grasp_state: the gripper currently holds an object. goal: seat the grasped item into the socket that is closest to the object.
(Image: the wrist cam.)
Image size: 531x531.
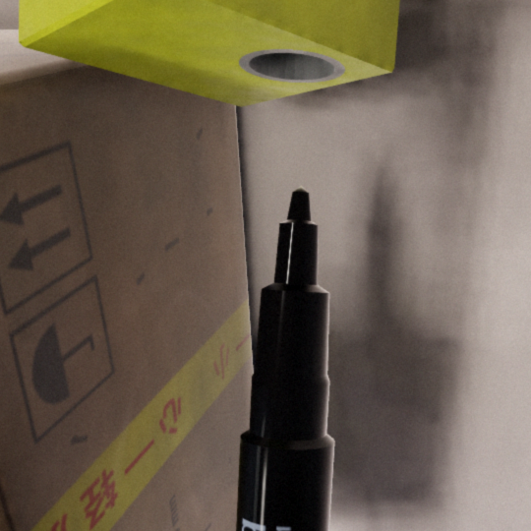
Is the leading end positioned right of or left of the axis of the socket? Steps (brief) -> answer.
Leading end at (301, 185), socket at (292, 67)
Gap along the axis ≈ 17.0 mm
Pushed straight in, it lands at (309, 61)
Its miss has a component of 16.8 px right
Scale that way ≈ 7.02 px/mm
Offset = 16.8 / 7.02 = 2.4 mm
Answer: right
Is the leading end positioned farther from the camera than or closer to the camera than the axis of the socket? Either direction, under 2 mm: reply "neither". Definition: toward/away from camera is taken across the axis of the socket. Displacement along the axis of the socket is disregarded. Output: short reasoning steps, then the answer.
Leading end at (301, 185), socket at (292, 67)
Gap along the axis ≈ 17.0 mm
Pushed straight in, it lands at (309, 61)
Its miss has a component of 7.4 px closer to the camera
Scale that way ≈ 2.19 px/mm
Offset = 7.4 / 2.19 = 3.4 mm
Answer: closer
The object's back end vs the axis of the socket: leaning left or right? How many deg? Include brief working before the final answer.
Leading end at (301, 185)
50 mm back along its center line: (283, 521)
If it were straight, that would be at (279, 521)
The difference has a component of 3.7 px right
At about 6.56 px/mm, that's 3.7 / 6.56 = 0.6 mm
Its back end leans asin(0.6 / 50) = 1° that way, so its leading end points left
Answer: right, 1 degree
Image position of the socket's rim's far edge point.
(291, 79)
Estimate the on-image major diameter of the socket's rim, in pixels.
86 px
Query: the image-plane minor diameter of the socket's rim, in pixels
26 px
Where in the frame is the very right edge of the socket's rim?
(335, 70)
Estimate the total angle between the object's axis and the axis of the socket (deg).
1 degree
